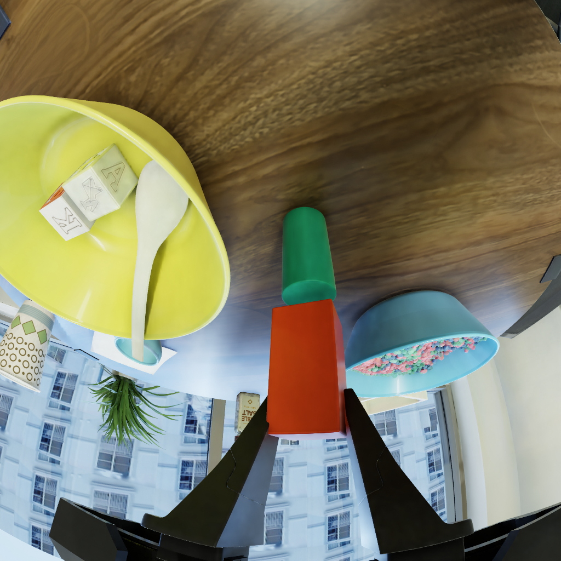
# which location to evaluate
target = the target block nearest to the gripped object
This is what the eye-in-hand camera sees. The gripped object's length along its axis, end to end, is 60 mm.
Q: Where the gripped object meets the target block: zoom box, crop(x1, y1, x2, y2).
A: crop(160, 210, 440, 490)
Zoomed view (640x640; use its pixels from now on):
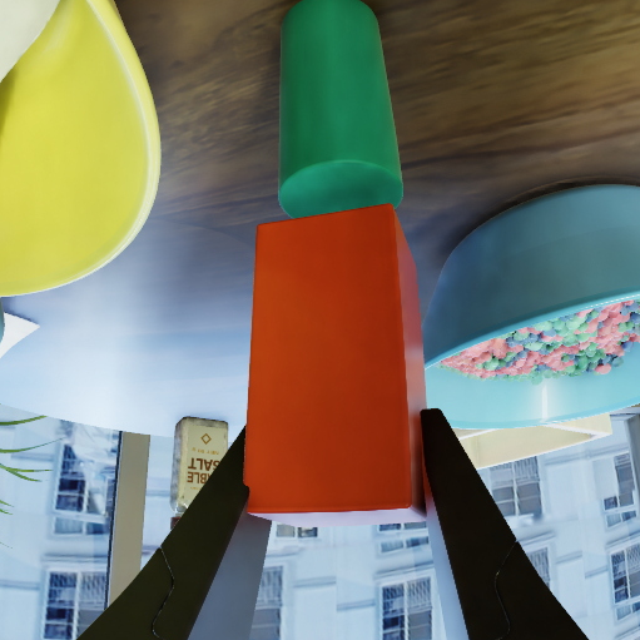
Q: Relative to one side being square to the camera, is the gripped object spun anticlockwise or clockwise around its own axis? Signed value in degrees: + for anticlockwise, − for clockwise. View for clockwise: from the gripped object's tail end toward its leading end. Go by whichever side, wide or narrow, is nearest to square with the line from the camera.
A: 14.5
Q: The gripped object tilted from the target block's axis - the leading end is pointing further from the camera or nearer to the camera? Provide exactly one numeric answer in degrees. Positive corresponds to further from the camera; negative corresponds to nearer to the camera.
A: 0.0
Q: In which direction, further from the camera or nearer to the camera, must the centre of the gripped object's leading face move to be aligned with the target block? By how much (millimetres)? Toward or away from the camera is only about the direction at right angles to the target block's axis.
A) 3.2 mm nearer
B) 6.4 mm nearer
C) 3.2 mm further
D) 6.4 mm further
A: A
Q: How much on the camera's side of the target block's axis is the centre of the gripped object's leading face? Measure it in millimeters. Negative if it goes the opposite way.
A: -3.2
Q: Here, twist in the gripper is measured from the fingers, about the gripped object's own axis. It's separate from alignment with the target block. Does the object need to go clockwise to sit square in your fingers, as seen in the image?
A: Yes
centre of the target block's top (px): (341, 199)
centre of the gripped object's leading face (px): (341, 245)
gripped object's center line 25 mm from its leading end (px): (343, 351)
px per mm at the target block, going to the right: 4.4
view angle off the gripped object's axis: 60.4°
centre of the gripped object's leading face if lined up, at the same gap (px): (342, 238)
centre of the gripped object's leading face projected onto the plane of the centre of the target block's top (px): (339, 206)
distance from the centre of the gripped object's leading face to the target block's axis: 3.2 mm
